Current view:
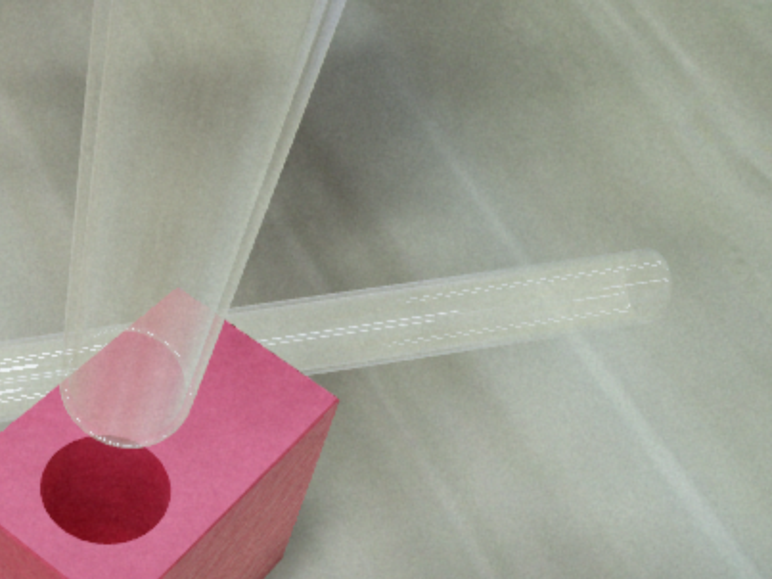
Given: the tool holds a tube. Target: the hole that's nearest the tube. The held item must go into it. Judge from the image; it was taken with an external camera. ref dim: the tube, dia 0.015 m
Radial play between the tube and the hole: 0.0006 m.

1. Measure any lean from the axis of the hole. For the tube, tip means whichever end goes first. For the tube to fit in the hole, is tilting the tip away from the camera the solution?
No
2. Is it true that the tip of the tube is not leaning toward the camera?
Yes
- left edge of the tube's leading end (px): [59, 378]
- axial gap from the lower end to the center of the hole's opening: 18.2 mm
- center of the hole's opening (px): [106, 488]
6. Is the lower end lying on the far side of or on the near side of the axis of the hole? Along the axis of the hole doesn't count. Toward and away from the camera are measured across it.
far side
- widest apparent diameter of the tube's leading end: 135 px
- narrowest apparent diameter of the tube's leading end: 123 px
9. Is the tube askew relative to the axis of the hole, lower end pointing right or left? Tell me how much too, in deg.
3° left
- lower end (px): [127, 386]
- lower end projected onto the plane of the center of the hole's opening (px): [119, 476]
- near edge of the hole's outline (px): [101, 544]
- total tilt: 16°
